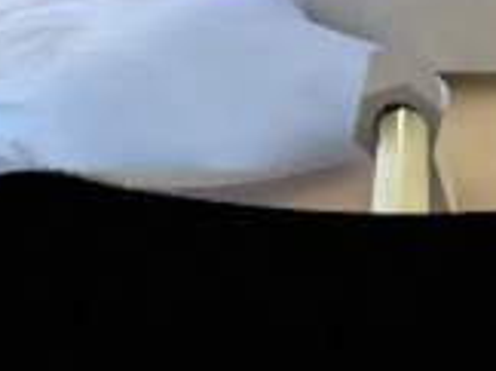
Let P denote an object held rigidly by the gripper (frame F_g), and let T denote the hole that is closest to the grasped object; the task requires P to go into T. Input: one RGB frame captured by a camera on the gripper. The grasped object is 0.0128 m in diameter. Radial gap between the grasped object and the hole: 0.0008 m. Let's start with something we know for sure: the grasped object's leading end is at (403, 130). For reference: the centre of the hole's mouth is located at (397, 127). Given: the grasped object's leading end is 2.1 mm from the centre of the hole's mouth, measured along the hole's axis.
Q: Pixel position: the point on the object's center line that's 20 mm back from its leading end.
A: (401, 168)

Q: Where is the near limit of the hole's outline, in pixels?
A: (398, 102)

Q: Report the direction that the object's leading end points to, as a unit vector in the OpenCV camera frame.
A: [0.03, -0.55, 0.83]

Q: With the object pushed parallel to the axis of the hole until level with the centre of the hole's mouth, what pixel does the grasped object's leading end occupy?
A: (403, 128)

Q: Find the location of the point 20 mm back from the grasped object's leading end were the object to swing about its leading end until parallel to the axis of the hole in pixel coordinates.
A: (403, 157)

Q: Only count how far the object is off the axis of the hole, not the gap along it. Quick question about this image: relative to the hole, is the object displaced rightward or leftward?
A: It's displaced rightward.

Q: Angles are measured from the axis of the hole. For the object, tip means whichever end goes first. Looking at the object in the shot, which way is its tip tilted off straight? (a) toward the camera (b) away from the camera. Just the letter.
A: a

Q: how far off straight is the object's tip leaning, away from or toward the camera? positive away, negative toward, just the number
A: -9°
